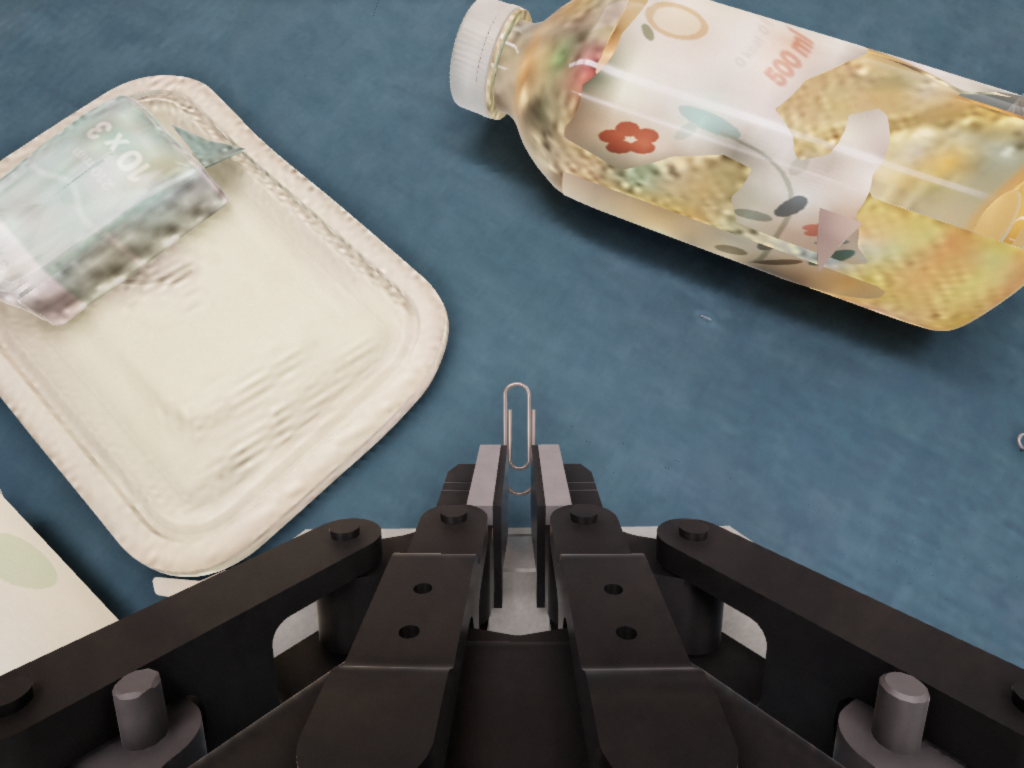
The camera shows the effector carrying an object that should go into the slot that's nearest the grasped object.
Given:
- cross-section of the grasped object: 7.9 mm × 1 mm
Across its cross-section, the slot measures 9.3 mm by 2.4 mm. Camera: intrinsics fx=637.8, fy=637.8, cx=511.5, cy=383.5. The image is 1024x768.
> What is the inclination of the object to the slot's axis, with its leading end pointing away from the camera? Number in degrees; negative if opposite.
+7

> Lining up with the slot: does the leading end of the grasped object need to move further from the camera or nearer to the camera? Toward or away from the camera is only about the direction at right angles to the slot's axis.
nearer

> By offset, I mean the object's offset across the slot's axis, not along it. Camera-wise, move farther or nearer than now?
Nearer

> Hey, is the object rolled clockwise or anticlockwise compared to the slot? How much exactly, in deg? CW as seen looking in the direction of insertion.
clockwise, 1°

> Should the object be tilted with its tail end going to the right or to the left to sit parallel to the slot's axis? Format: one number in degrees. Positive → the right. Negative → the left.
0
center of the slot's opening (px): (513,535)
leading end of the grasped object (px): (519,495)
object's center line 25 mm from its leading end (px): (519,396)
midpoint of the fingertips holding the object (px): (519,493)
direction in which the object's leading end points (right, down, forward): [0.01, 0.99, 0.14]
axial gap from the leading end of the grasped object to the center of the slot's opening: 9.5 mm
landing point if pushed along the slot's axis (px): (519,533)
